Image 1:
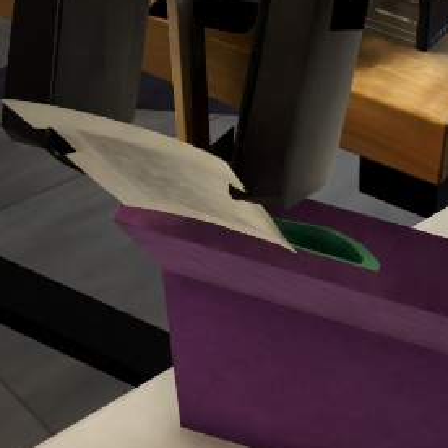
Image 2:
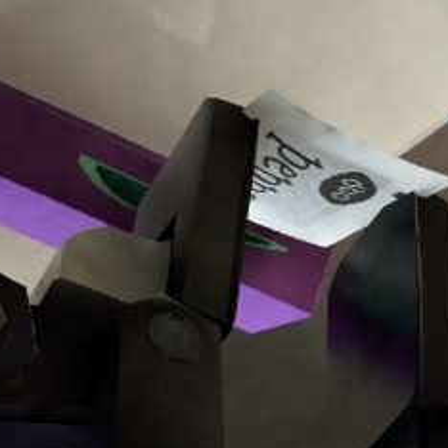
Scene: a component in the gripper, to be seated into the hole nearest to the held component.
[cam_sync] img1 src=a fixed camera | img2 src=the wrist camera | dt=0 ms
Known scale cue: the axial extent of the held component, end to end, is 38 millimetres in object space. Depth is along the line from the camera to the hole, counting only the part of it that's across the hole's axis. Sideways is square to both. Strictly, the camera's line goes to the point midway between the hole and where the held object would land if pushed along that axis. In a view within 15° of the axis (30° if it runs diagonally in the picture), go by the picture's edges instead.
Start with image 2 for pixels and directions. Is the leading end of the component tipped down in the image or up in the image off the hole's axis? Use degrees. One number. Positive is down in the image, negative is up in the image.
+2

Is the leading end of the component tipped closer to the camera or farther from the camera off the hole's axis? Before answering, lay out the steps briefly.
If it were straight, the component would be seen about 24° from end-on
It's seen about 27° from end-on
Its rear end leans 27 - 24 = 3° farther from the camera, so its leading end points closer to the camera
Final answer: closer

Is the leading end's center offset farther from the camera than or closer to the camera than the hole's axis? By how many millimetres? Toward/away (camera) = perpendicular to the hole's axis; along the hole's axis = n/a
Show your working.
Image 2: leading end at (244, 214), hole at (181, 215)
Image 1: leading end at (212, 226), hole at (274, 227)
Let g be the gap along the axis, d the offset away from image 2's camera, and s the offset downward in image 2
s ≈ 4.0 mm
In image 2 it looks 7.9 mm out along the axis: 0.37 g + 0.93 d - 0.02 s = 7.9
In image 1 it looks 4.5 mm out along the axis: 0.39 g - 0.03 d + 0.92 s = 4.5
Solving: g = 2.7 mm, d = 7.5 mm
Final answer: 7.5 mm farther
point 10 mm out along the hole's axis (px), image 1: (260, 201)
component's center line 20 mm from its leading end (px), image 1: (167, 180)
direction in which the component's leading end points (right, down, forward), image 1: [0.06, 0.19, 0.98]
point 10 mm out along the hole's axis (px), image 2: (205, 202)
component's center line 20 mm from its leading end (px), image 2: (303, 178)
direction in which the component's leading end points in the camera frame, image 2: [-0.42, 0.29, 0.86]
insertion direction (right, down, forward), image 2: [-0.41, 0.23, 0.88]
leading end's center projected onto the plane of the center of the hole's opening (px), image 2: (237, 217)
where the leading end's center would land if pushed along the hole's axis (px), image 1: (216, 232)

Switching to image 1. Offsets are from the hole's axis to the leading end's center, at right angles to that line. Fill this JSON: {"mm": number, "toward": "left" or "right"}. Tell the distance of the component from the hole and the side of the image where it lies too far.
{"mm": 8.5, "toward": "left"}

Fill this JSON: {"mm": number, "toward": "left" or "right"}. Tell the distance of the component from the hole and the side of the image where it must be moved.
{"mm": 8.5, "toward": "right"}
